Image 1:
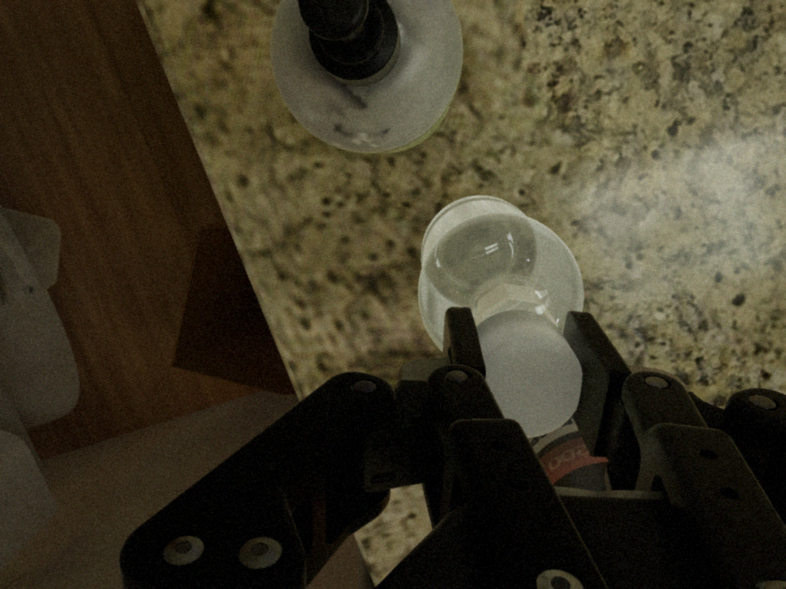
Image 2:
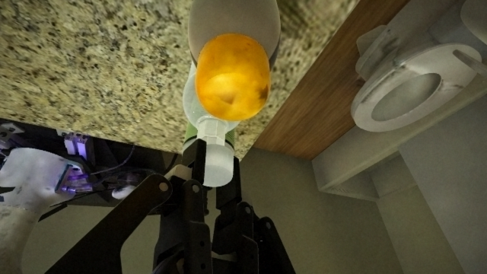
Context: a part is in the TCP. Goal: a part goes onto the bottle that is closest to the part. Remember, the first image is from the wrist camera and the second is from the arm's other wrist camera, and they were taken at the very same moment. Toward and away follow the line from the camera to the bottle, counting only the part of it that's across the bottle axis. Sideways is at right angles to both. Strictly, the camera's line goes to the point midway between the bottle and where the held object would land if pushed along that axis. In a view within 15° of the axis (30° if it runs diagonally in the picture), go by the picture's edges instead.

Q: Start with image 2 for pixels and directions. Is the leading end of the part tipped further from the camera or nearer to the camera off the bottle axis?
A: further

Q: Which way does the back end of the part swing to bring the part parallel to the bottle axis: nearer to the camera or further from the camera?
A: further

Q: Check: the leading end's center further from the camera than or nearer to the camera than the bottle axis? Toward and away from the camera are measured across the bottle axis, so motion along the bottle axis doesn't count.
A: nearer
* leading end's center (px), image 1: (514, 359)
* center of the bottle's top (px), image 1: (517, 333)
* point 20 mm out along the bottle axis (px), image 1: (528, 355)
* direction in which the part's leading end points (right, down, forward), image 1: [0.02, -0.30, 0.96]
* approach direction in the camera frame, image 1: [0.06, -0.23, 0.97]
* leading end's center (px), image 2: (214, 156)
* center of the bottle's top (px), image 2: (210, 143)
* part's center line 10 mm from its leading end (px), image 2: (213, 167)
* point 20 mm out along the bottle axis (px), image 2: (208, 165)
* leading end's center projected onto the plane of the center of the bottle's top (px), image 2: (215, 142)
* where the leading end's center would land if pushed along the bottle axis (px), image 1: (508, 345)

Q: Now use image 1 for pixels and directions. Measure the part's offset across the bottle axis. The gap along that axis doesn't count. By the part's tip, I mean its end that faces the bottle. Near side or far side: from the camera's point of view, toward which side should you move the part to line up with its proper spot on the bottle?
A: Near side

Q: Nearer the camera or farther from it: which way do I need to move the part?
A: Nearer the camera.
